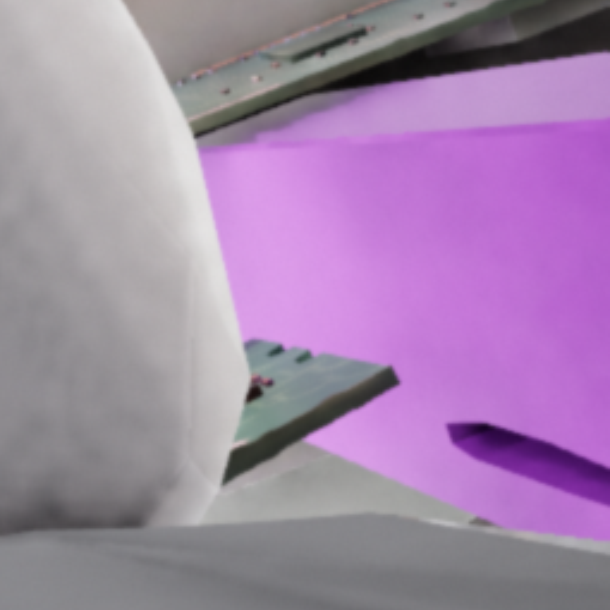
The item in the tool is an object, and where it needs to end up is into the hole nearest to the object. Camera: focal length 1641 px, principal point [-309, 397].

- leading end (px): [319, 357]
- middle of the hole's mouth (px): [531, 458]
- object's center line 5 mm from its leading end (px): [269, 384]
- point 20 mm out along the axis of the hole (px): [308, 540]
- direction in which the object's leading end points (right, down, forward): [0.87, -0.49, -0.03]
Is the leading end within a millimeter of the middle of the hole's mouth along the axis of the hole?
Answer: no
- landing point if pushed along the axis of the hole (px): [445, 309]
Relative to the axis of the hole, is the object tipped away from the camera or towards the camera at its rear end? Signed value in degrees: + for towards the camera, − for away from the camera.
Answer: 0
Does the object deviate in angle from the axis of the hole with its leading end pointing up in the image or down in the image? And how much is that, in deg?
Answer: up, 9°
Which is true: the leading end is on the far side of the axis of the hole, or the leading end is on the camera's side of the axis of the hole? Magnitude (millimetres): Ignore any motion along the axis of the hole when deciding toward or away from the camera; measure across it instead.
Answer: far side, 3.5 mm
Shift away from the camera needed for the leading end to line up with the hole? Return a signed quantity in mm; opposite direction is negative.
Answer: -3.5
